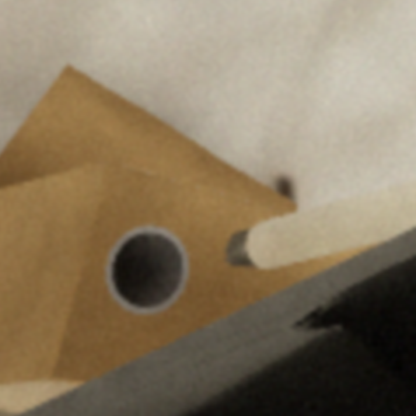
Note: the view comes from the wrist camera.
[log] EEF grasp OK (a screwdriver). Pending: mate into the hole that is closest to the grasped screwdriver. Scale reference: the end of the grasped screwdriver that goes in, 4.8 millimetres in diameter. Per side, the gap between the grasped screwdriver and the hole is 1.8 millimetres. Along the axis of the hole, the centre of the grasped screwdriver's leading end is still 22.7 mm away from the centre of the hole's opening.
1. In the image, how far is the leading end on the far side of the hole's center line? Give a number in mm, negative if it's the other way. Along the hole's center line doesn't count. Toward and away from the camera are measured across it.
-3.4
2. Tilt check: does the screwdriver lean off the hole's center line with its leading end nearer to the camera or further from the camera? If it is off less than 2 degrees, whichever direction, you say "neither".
neither
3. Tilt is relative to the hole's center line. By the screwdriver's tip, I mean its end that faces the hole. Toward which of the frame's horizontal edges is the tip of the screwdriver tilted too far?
Toward the bottom edge
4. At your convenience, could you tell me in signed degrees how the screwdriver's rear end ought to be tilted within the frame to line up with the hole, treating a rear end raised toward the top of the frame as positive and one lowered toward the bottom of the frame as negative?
-3°
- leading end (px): x=230, y=254
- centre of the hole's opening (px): x=148, y=269
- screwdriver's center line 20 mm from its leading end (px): x=342, y=225
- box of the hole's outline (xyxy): [112, 232, 182, 307]
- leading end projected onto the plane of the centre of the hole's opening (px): x=119, y=274
